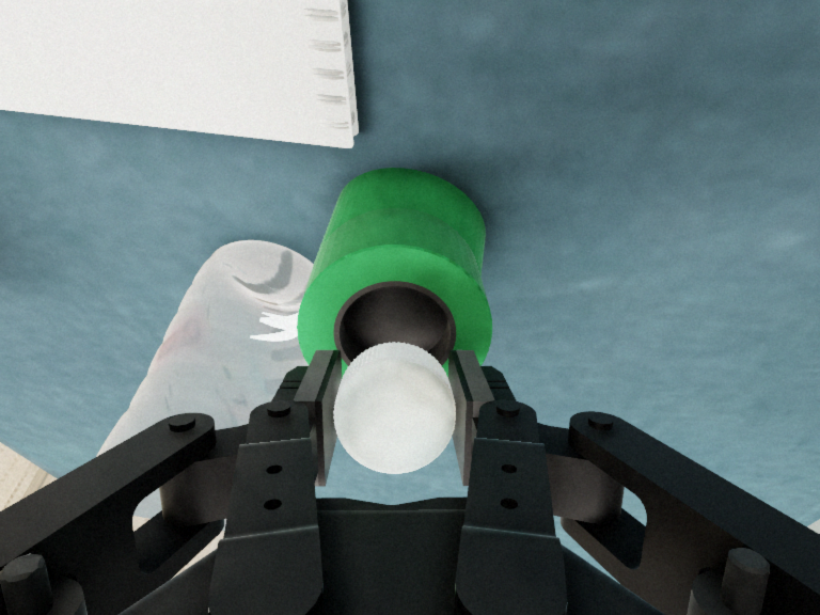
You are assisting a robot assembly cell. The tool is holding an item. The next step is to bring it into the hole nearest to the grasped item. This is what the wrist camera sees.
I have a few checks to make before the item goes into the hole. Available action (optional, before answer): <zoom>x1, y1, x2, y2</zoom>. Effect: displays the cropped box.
<zoom>230, 210, 540, 520</zoom>
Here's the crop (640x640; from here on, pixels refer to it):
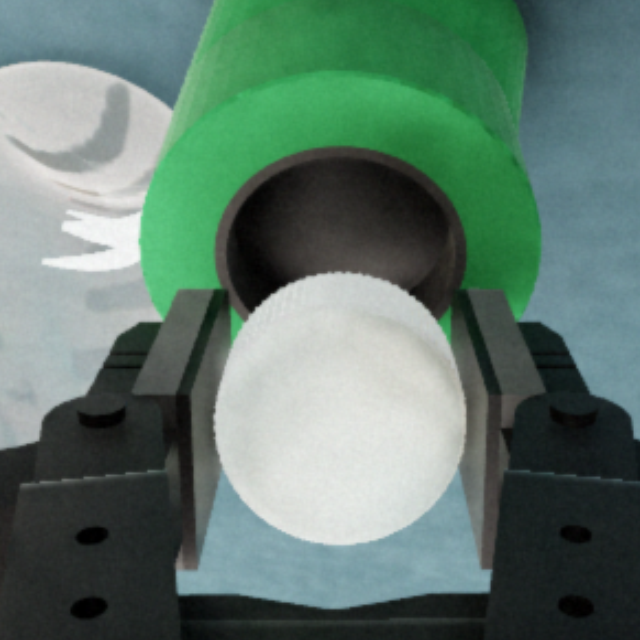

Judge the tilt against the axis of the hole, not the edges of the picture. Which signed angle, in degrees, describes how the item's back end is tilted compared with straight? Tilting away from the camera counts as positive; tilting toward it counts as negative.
-21°

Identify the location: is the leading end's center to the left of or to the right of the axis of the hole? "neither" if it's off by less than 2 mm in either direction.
neither

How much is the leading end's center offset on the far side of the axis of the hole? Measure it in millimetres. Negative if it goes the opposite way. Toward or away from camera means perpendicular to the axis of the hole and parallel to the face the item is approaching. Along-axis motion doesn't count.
9

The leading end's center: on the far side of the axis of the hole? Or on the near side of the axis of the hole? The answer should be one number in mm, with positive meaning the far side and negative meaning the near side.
9

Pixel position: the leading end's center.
(341,384)

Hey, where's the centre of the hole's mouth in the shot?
(340,258)

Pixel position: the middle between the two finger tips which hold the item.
(340,369)

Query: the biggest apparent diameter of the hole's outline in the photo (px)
229

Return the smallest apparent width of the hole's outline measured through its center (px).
192

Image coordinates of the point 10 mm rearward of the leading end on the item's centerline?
(341,408)

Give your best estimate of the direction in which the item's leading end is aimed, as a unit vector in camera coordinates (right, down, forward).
[-0.02, -0.15, 0.99]

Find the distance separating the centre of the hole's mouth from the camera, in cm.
16.9 cm

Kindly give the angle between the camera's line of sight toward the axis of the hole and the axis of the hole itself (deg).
33

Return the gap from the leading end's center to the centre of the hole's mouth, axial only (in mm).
18

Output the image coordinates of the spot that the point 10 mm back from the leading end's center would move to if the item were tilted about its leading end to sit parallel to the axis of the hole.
(340,432)

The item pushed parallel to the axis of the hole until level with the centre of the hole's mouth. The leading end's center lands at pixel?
(342,309)
